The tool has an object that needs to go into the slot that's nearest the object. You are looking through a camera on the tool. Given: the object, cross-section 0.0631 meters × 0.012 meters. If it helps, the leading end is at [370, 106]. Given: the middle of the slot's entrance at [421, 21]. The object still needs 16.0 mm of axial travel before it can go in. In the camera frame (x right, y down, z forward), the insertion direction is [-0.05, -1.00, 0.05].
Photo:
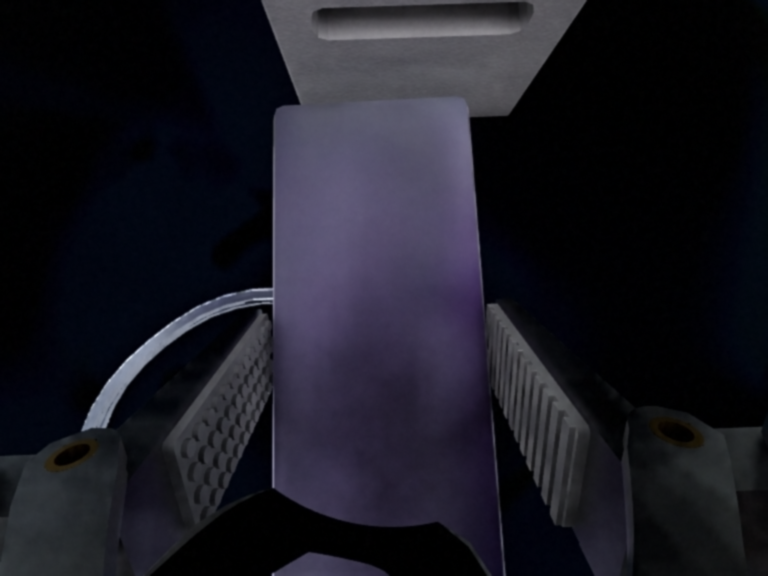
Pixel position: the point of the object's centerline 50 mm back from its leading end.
[376, 254]

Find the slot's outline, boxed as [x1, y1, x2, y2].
[307, 1, 539, 40]

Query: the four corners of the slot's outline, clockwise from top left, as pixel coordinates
[307, 8], [539, 1], [522, 33], [315, 40]

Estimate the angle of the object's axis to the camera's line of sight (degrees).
56°

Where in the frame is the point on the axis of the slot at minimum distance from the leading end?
[424, 75]

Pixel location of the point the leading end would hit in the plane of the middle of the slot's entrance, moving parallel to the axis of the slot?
[368, 59]

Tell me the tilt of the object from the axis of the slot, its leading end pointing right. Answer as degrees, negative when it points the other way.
0

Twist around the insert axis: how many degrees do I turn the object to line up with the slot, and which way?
2°, clockwise

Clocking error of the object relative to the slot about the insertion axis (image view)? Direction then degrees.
CCW 2 deg

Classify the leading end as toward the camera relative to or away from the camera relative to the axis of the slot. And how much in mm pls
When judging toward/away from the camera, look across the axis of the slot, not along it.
Away, 15.0 mm

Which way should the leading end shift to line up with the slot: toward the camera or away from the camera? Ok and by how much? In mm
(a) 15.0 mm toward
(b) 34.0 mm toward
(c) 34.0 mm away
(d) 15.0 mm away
a

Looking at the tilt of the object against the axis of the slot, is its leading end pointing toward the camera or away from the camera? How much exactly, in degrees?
Away, 6°

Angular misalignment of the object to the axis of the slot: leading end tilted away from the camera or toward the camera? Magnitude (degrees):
Away, 6°
